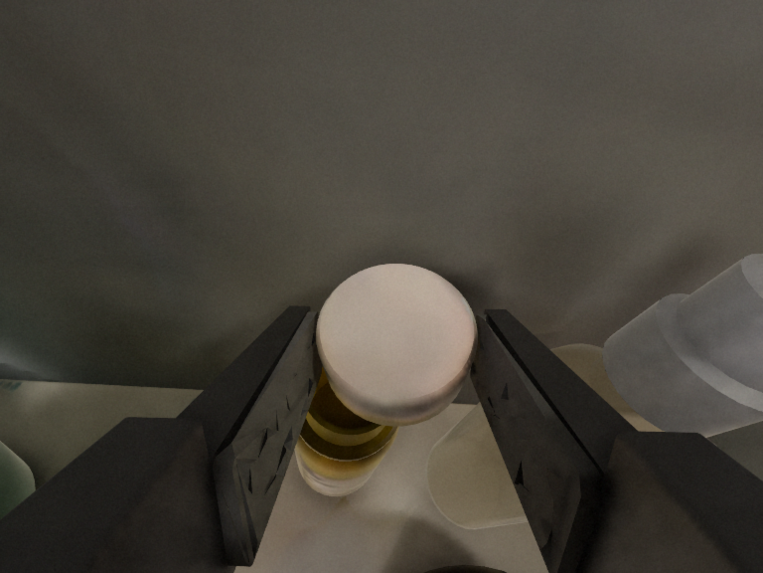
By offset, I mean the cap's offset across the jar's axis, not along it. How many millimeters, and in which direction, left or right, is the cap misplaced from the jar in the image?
8 mm, right
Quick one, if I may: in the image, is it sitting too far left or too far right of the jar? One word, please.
right
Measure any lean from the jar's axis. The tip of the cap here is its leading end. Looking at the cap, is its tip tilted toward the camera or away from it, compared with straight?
away
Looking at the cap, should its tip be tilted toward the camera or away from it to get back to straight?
toward
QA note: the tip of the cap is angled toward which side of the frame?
Right
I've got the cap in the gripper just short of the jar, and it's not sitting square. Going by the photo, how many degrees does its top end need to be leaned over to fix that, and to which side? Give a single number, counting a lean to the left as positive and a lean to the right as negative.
-9°
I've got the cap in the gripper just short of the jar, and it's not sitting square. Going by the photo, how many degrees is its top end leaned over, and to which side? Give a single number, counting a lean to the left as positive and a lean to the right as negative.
9°
